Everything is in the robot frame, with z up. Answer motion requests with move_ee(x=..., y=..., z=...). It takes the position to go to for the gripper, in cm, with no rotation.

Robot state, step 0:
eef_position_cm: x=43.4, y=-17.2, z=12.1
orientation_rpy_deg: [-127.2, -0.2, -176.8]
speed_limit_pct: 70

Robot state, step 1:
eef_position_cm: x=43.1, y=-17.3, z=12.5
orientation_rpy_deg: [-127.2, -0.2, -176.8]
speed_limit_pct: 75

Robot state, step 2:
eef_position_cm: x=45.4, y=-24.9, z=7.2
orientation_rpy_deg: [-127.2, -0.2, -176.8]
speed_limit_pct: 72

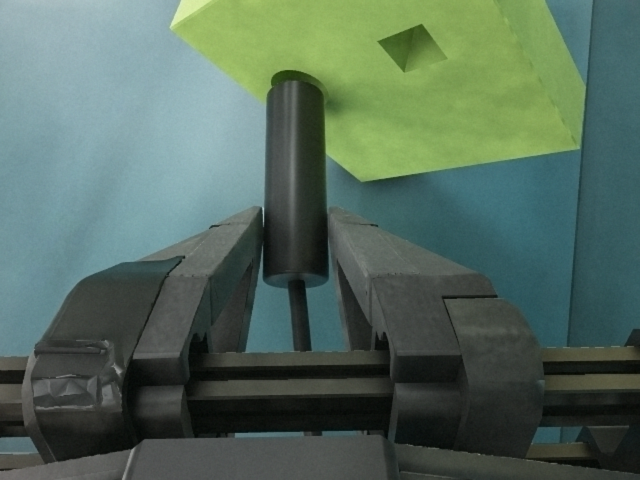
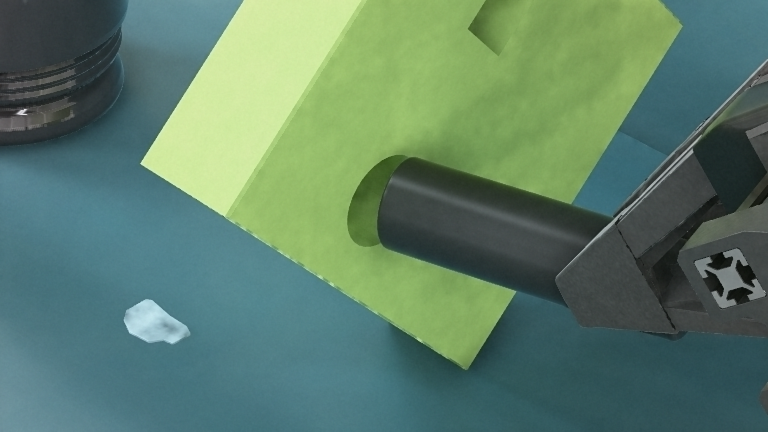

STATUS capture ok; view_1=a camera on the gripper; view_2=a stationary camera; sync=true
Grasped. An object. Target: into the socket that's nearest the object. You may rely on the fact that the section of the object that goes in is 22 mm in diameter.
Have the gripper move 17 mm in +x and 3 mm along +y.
move_ee(x=47.1, y=-24.6, z=7.2)

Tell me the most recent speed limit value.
72%
